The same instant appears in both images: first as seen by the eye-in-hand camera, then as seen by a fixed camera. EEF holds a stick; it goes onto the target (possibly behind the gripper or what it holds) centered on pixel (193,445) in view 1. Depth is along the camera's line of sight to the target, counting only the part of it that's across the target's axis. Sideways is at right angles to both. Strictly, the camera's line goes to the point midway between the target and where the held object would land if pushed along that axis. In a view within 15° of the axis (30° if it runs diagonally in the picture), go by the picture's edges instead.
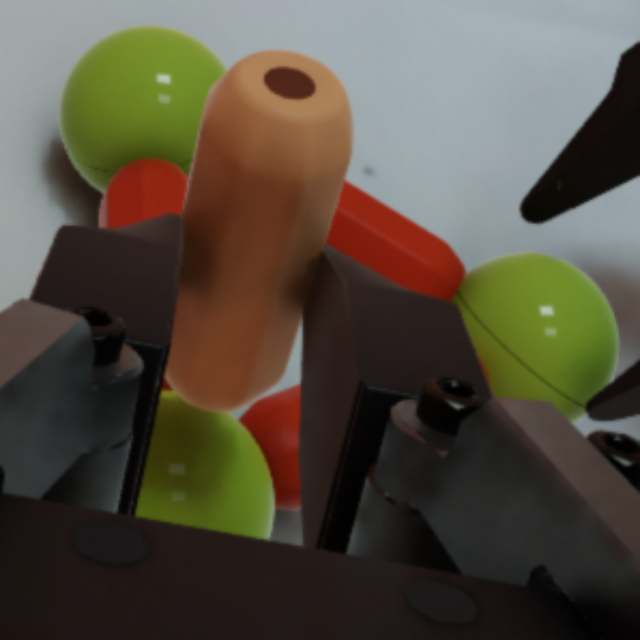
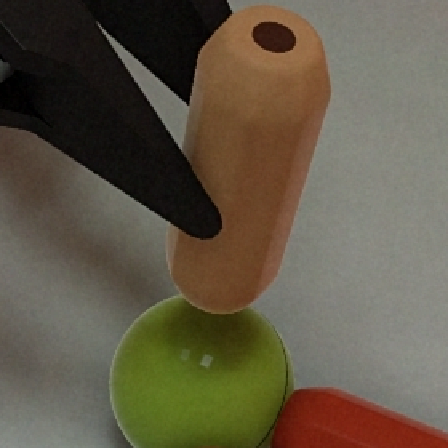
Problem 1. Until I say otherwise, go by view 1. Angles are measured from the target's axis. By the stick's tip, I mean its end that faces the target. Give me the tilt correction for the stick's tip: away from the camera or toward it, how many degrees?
Away from the camera, 3°
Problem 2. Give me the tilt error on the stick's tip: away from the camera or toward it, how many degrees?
Toward the camera, 3°
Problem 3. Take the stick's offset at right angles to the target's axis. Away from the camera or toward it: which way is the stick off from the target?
away
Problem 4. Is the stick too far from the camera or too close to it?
Too far from the camera, by 1.5 mm.
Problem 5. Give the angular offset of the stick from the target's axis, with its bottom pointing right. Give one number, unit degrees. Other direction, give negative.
9
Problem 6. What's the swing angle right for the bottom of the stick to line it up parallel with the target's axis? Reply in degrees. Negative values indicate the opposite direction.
-9
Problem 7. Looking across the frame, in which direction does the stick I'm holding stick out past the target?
To the left.
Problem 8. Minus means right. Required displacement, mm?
-2.1 mm
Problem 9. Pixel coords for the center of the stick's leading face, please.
(213, 377)
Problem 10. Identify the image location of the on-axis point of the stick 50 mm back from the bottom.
(288, 86)
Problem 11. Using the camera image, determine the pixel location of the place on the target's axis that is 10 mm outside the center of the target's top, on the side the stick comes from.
(214, 407)
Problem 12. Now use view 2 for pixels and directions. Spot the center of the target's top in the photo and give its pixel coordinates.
(201, 332)
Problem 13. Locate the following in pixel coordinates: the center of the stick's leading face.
(215, 285)
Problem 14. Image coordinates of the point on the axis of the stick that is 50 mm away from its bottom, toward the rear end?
(273, 39)
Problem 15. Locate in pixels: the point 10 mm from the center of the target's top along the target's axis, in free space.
(200, 298)
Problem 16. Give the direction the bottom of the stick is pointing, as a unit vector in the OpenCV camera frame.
[-0.20, 0.52, 0.83]
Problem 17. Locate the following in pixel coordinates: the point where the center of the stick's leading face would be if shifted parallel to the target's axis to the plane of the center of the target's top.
(216, 332)
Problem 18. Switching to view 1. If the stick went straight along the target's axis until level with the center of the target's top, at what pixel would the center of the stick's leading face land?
(184, 430)
